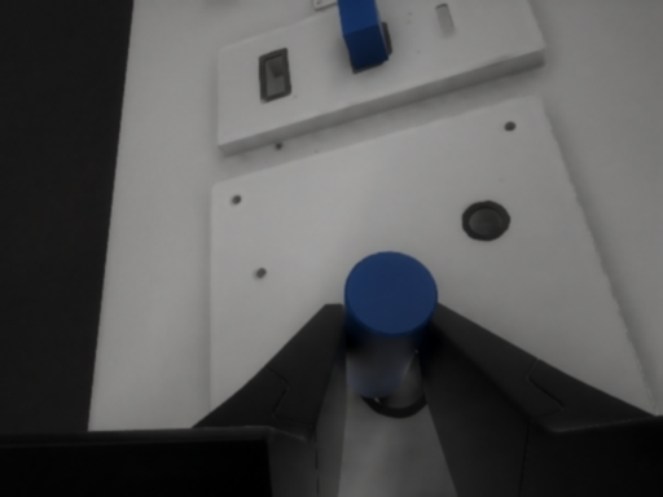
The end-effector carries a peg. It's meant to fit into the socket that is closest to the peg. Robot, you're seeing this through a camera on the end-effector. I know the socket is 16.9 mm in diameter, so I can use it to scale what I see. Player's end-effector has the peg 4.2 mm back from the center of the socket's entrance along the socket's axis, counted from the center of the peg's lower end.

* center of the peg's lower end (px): (373, 366)
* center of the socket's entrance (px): (396, 374)
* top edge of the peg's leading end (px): (372, 336)
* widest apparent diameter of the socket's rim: 66 px
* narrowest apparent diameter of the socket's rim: 64 px
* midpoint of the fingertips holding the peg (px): (373, 325)
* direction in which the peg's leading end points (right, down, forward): [0.01, 0.47, 0.88]
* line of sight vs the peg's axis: 15.3°
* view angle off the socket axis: 15.2°
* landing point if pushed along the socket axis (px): (377, 369)
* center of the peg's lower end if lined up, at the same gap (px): (393, 371)
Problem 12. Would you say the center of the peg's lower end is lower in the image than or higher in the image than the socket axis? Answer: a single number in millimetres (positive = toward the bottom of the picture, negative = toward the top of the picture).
-1.4
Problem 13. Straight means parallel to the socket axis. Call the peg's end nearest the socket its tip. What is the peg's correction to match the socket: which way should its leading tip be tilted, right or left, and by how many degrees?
Right, 16.9 degrees
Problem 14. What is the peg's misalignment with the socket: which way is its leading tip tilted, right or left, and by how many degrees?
Left, 16.9 degrees
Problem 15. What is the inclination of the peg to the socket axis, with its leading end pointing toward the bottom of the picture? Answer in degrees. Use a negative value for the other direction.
2.9
